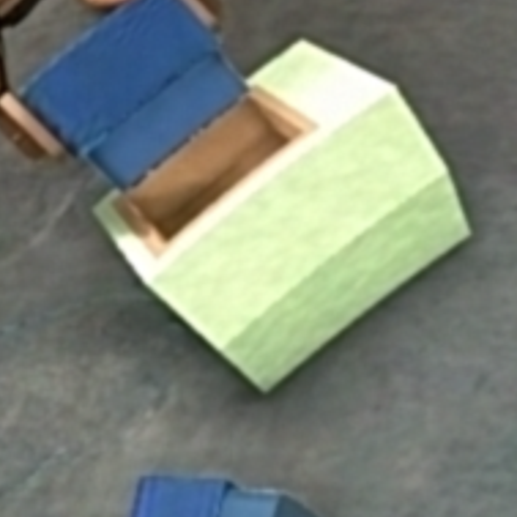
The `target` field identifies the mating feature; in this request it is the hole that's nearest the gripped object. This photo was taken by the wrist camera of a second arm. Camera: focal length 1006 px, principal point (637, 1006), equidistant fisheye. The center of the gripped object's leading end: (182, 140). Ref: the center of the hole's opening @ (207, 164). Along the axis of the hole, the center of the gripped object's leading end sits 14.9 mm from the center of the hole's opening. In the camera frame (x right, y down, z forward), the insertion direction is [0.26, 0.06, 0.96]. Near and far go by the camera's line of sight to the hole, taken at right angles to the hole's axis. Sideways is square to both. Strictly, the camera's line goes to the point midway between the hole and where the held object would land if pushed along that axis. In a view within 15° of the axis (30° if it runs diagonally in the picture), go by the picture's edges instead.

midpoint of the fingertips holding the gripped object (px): (138, 93)
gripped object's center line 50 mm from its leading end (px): (103, 57)
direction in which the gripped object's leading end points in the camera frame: [0.44, 0.36, 0.82]
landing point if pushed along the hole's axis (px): (203, 163)

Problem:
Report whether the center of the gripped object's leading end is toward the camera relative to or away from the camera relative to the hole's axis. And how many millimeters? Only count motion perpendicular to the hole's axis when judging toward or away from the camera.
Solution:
Hard to tell from this view: somewhere between 0.0 mm and 12.0 mm away. A closer look or another angle would help.

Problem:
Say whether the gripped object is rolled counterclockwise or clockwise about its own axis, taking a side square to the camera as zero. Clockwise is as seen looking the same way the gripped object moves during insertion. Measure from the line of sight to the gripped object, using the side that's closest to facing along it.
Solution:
counterclockwise

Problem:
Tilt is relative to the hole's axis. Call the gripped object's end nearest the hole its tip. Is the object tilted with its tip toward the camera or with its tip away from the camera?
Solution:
It's tilted 21° with its tip toward the camera.

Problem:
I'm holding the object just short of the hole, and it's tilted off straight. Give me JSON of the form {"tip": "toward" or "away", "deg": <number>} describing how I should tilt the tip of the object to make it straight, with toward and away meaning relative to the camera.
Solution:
{"tip": "away", "deg": 21}

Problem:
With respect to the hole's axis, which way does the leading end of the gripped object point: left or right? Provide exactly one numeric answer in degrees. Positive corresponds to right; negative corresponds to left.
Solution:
0

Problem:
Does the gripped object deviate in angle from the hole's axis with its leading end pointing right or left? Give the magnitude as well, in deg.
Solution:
0°
